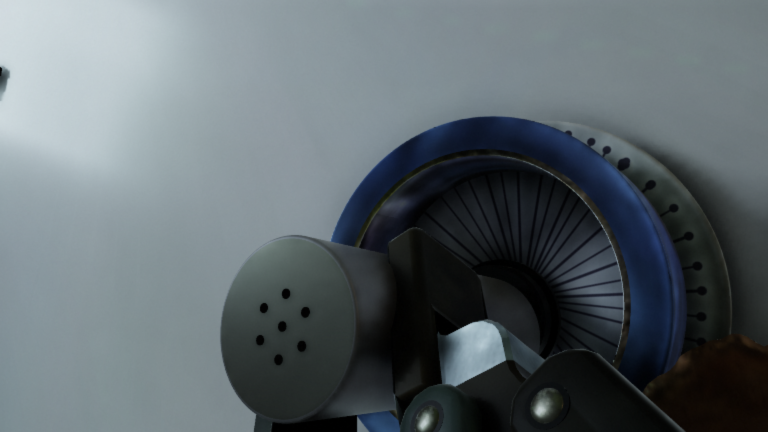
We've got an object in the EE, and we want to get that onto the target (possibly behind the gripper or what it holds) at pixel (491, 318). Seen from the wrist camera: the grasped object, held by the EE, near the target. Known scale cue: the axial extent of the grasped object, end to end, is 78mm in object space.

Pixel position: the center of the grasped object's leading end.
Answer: (483, 336)
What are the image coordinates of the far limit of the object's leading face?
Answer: (432, 339)
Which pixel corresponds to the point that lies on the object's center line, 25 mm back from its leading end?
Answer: (437, 333)
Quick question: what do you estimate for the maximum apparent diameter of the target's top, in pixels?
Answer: 111 px
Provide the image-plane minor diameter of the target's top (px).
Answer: 101 px
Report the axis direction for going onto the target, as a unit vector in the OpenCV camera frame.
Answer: [0.52, 0.12, 0.85]
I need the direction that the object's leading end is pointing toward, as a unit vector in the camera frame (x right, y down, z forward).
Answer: [0.56, 0.17, 0.81]
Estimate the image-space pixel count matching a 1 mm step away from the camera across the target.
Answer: 3.4
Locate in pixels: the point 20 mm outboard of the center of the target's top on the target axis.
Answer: (460, 320)
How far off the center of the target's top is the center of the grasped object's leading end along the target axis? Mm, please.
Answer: 4 mm
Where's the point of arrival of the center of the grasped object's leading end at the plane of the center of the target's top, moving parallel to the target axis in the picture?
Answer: (489, 335)
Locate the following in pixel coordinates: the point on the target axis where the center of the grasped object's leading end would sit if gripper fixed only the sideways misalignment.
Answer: (485, 319)
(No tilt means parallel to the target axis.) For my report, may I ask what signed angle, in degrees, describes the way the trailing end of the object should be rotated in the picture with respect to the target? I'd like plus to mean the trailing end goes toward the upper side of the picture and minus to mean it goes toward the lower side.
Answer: -4°
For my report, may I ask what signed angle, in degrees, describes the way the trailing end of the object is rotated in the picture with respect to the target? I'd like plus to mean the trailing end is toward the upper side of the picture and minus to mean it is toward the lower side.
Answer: +4°
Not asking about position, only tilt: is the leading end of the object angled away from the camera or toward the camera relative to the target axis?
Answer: Toward
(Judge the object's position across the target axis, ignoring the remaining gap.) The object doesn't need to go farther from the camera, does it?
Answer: No, it doesn't.
